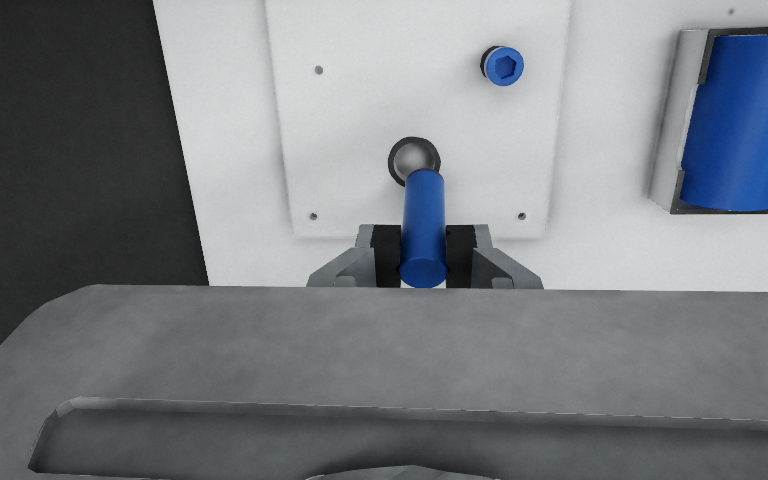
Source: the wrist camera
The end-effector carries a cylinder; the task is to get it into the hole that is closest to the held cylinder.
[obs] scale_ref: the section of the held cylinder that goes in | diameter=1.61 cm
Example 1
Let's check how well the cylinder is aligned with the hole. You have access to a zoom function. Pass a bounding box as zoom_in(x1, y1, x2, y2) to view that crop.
zoom_in(320, 80, 520, 280)
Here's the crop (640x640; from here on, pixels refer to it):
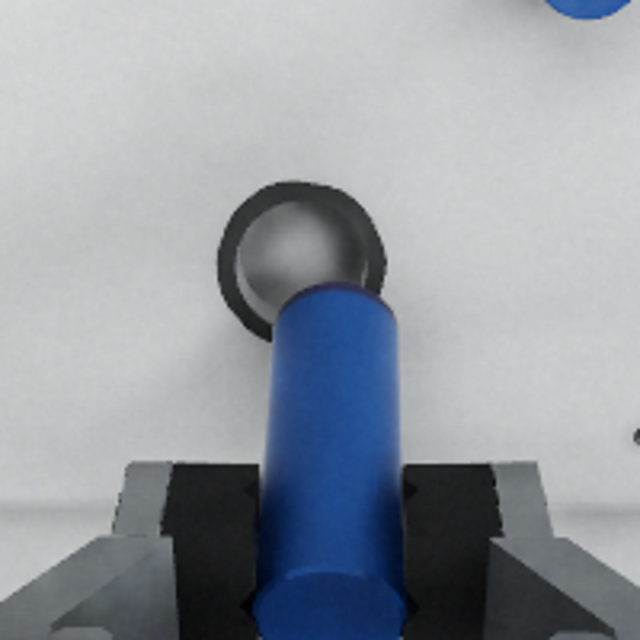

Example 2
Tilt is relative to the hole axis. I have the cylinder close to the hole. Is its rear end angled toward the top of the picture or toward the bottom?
Bottom

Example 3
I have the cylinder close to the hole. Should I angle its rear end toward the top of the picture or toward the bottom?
Top
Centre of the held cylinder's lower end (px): [335, 331]
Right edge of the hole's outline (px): [368, 268]

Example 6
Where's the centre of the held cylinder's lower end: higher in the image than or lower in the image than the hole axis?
Lower

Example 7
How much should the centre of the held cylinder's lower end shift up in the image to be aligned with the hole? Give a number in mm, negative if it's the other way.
7.1
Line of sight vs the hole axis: 14°

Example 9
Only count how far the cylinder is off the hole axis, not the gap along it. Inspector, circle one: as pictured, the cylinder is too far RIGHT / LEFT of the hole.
Right

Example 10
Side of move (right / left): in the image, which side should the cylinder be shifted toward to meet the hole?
Left
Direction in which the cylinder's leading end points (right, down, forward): [0.08, -0.68, 0.73]

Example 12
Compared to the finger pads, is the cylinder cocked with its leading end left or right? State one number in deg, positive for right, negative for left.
0
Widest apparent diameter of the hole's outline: 133 px
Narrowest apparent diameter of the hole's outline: 128 px
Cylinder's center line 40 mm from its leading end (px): [331, 551]
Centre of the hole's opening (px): [301, 267]
